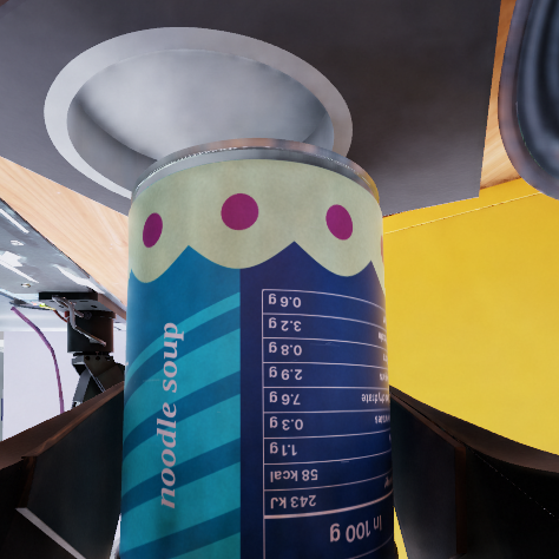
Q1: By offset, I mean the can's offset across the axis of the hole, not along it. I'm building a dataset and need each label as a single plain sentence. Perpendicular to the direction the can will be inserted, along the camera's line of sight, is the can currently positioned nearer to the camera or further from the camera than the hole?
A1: It is positioned further from the camera.

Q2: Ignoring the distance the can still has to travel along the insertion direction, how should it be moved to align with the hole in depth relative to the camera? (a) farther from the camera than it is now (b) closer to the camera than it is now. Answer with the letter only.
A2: b

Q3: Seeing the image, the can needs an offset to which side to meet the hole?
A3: The left

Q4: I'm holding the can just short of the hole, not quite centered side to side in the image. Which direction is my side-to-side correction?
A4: Leftward.

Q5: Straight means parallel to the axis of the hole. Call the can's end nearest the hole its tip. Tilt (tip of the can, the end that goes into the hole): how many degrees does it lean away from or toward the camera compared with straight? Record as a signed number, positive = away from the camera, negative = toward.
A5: 3°
